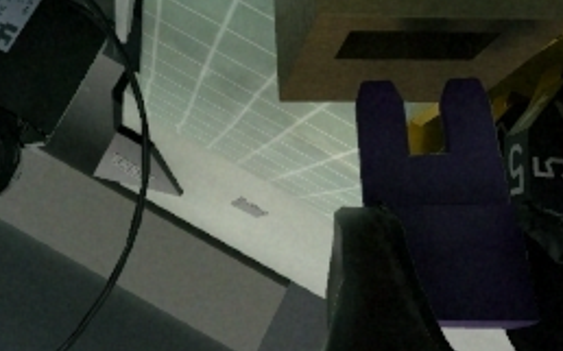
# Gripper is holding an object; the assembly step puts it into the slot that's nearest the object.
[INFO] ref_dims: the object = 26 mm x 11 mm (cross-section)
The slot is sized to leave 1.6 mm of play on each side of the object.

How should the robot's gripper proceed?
Swing the object's tail end 6.0° further from the camera, pivoting on its leading end. Turn it 8.9° clockwise, as seen from its tail end. Move the object 6 mm nearer to the camera. Then slide it straight in.
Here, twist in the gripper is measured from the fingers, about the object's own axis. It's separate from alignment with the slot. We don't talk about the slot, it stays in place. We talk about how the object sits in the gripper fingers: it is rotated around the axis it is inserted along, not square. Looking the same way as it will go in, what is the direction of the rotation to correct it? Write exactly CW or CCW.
CW
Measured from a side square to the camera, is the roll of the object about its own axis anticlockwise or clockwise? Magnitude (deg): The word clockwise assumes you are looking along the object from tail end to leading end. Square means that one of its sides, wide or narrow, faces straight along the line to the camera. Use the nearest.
clockwise, 12.5°
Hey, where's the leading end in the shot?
(418, 81)
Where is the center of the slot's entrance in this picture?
(414, 46)
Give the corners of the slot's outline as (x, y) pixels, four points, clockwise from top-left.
(350, 30), (503, 31), (472, 60), (333, 59)
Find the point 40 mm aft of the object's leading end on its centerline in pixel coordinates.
(445, 283)
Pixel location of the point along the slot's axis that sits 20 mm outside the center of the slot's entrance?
(427, 144)
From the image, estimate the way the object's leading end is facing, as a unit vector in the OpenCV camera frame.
[0.03, -0.90, 0.44]
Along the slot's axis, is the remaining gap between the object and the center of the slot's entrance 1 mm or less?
no
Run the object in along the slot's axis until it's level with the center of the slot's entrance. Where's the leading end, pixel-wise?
(415, 57)
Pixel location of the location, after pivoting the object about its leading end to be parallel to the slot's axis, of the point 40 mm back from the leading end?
(444, 285)
